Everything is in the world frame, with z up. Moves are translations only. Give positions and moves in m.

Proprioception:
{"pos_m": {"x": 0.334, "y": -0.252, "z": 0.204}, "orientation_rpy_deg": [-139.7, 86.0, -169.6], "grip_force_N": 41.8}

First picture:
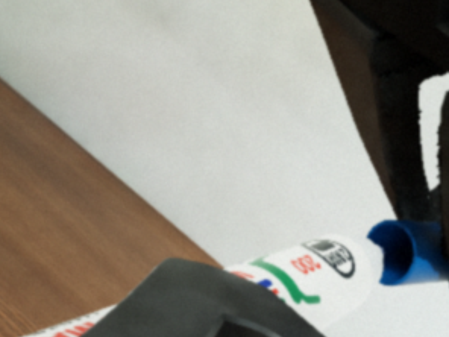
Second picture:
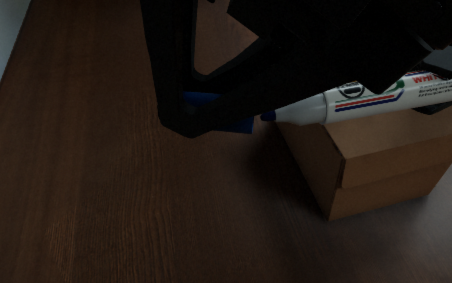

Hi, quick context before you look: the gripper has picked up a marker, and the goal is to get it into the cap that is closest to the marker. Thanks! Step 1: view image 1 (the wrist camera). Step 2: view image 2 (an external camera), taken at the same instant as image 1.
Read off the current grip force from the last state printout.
41.8 N
